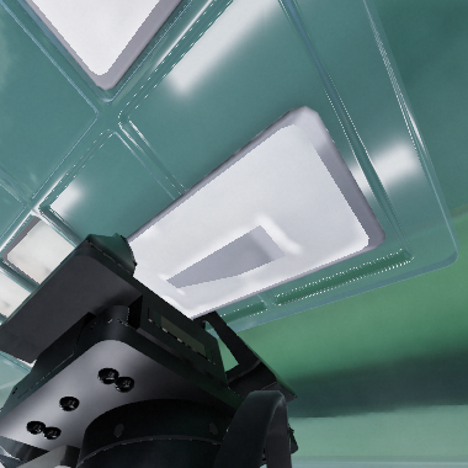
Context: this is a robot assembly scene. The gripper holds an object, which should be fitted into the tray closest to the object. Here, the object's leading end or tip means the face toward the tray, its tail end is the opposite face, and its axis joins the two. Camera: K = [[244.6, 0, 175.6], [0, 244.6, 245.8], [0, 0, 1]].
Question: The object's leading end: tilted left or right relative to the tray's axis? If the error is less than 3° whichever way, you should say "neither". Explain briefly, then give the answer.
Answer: Leading end at (202, 259)
10 mm back along its center line: (201, 270)
If it were straight, that would be at (200, 269)
The difference has a component of 0.5 px right
At about 1.67 px/mm, that's 0.5 / 1.67 = 0.3 mm
Its tail end leans asin(0.3 / 10) = 2° that way, so its leading end points left
So: neither

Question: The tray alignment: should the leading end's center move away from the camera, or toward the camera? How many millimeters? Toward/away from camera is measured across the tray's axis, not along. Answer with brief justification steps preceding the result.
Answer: Leading end at (202, 259), tray at (205, 231)
Gap along the axis ≈ 25.7 mm
Pushed straight in, it lands at (206, 236)
Its miss has a component of 5.7 px away from the camera
Scale that way ≈ 1.17 px/mm
Offset = 5.7 / 1.17 = 4.9 mm
So: 4.9 mm toward

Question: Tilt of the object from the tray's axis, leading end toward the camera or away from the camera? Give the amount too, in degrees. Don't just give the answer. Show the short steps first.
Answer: Leading end at (202, 259)
10 mm back along its center line: (201, 270)
If it were straight, that would be at (200, 269)
The difference has a component of 0.9 px away from the camera
At about 1.23 px/mm, that's 0.9 / 1.23 = 0.7 mm
Its tail end leans asin(0.7 / 10) = 4° that way, so its leading end points toward the camera
So: 4° toward

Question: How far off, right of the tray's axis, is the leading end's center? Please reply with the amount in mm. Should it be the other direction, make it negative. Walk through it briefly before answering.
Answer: Leading end at (202, 259), tray at (205, 231)
Gap along the axis ≈ 25.7 mm
Pushed straight in, it lands at (206, 236)
Its miss has a component of 1.8 px right
Scale that way ≈ 1.41 px/mm
Offset = 1.8 / 1.41 = 1.3 mm
So: 1.3

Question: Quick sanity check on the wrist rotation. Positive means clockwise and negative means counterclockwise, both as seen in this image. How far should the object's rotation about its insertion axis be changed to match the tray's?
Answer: 2°
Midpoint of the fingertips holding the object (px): (162, 279)
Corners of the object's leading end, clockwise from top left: (79, 273), (306, 95), (386, 237), (159, 328)
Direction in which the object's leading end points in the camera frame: [0.16, -0.65, 0.74]
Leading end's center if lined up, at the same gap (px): (201, 253)
